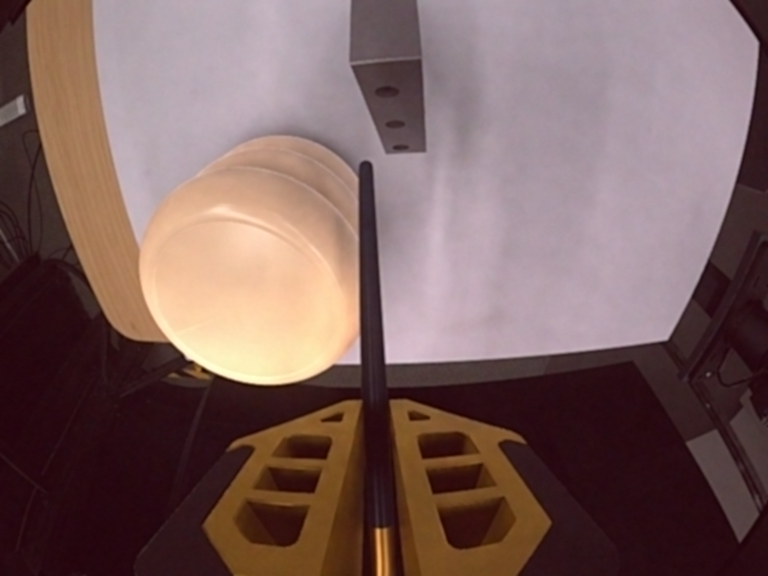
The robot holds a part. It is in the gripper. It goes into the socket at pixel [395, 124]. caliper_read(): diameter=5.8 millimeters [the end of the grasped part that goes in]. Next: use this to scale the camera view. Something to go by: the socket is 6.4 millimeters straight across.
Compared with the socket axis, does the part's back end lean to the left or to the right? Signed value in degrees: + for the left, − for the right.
-1
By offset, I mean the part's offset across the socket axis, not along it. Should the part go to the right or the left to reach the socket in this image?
The right
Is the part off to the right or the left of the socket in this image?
The left
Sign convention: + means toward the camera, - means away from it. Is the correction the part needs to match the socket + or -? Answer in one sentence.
The correction is -.
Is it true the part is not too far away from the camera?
Yes
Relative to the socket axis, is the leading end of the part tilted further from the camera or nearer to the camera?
Further
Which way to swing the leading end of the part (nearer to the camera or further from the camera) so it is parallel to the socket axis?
Nearer
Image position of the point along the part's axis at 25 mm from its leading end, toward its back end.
(368, 240)
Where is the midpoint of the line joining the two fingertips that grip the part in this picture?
(375, 413)
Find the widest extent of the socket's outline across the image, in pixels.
20
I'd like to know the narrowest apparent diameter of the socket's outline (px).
8
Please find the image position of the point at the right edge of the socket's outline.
(405, 124)
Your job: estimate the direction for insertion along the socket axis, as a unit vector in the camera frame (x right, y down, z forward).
[-0.02, -1.00, -0.04]
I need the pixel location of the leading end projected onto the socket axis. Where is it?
(396, 163)
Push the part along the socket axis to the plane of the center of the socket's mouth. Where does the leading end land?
(365, 121)
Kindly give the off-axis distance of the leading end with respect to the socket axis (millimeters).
9.7
